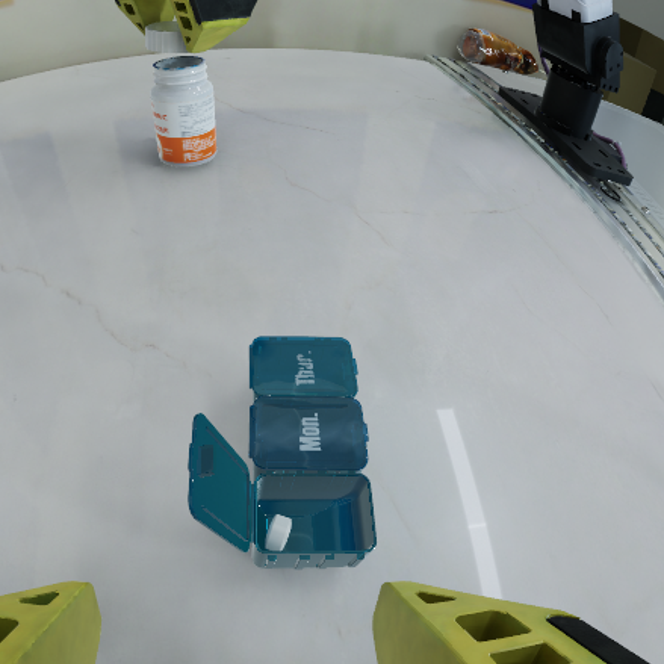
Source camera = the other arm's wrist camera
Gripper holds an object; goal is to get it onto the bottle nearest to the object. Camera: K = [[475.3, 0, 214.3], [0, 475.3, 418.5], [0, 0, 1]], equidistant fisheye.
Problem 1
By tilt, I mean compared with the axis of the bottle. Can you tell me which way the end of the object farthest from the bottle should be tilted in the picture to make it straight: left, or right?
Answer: Left
